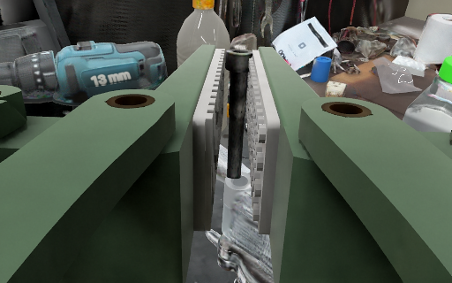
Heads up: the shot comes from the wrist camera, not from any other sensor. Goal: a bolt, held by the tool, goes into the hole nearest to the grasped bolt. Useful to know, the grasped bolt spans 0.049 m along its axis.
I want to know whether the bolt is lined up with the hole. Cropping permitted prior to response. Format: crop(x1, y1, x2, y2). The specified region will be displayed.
crop(180, 110, 320, 250)
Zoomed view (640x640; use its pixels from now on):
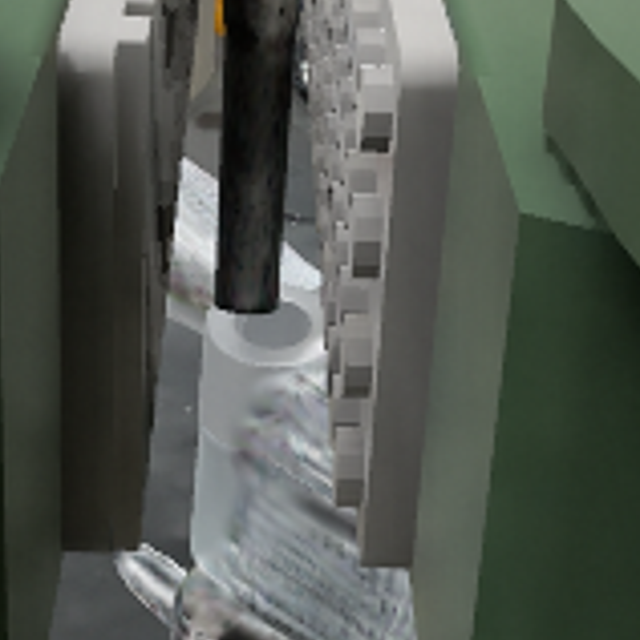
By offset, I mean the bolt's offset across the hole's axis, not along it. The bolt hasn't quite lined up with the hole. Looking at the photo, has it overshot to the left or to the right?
It has overshot to the left.
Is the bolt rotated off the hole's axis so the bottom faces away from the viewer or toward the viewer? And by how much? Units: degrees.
4° toward
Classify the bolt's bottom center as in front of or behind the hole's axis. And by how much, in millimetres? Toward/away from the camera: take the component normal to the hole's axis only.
3 mm in front
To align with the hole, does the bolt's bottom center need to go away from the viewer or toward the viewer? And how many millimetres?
3 mm away
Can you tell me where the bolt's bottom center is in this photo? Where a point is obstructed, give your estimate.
(246, 308)
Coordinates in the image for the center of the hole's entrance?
(272, 321)
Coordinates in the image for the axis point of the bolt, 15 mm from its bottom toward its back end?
(253, 156)
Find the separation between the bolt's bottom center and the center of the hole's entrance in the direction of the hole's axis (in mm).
4
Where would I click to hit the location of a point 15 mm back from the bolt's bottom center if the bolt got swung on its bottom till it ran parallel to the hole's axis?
(255, 163)
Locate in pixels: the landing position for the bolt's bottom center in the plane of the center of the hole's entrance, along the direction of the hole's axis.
(243, 341)
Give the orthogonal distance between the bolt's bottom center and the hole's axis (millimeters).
4
